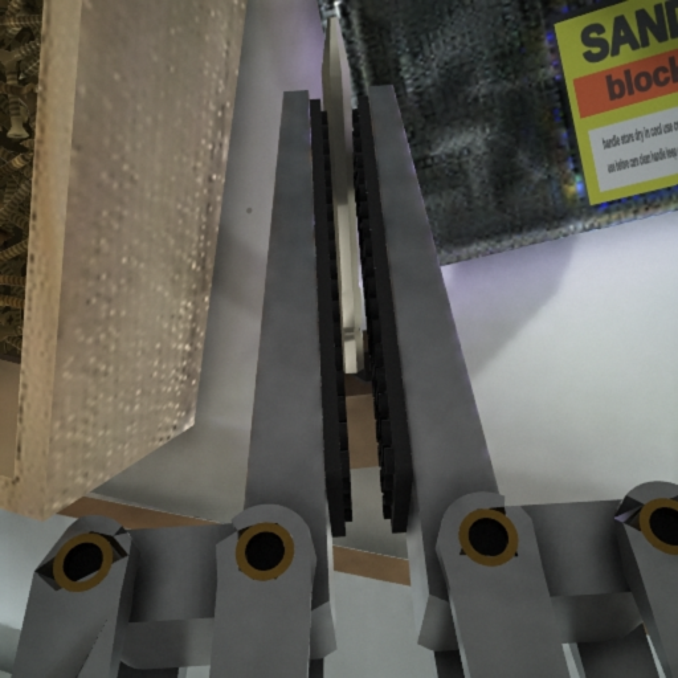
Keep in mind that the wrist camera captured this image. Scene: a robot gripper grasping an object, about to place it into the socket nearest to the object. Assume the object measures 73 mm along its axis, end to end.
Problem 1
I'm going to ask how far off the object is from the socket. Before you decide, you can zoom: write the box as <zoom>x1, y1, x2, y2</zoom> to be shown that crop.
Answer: <zoom>270, 210, 470, 410</zoom>
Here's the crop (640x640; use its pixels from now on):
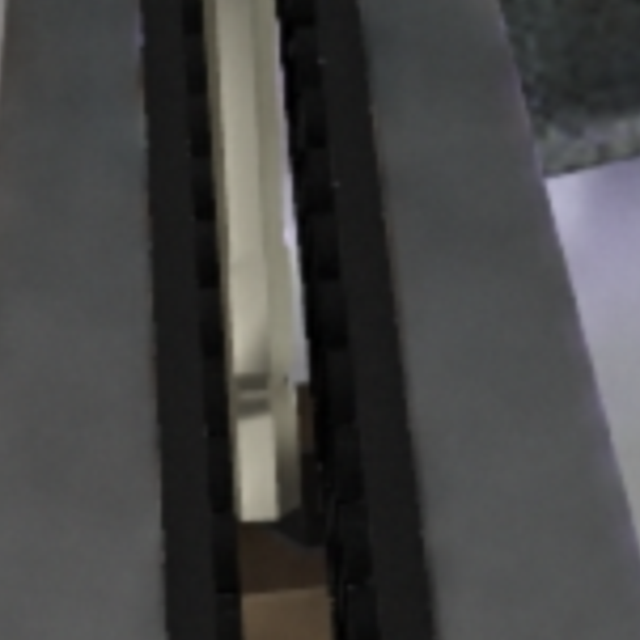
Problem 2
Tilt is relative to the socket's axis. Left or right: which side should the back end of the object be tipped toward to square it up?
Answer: Left
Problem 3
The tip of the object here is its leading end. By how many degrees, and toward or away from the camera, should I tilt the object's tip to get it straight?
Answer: 14 degrees, away from the camera.
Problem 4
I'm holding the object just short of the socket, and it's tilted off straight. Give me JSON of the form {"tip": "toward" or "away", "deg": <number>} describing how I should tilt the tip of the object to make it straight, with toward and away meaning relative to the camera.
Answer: {"tip": "away", "deg": 14}
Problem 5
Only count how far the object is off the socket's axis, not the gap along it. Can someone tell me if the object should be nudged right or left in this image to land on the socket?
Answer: It should be nudged right.
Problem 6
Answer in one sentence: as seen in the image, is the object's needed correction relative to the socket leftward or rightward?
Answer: Its needed correction is rightward.
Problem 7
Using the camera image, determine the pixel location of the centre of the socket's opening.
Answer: (327, 496)
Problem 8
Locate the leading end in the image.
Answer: (258, 497)
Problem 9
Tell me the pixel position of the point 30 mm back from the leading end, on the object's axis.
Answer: (238, 107)
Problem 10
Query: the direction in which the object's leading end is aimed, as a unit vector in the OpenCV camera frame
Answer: [0.05, 0.86, 0.51]
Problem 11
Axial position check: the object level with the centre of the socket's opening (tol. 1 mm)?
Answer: yes
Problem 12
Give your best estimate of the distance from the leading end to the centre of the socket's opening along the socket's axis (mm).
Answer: 0.8 mm
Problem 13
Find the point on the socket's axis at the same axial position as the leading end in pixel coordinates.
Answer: (326, 488)
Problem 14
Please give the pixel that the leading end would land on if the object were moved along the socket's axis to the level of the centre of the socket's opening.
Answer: (259, 505)
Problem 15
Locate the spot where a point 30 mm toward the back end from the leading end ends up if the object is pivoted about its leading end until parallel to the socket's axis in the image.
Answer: (206, 169)
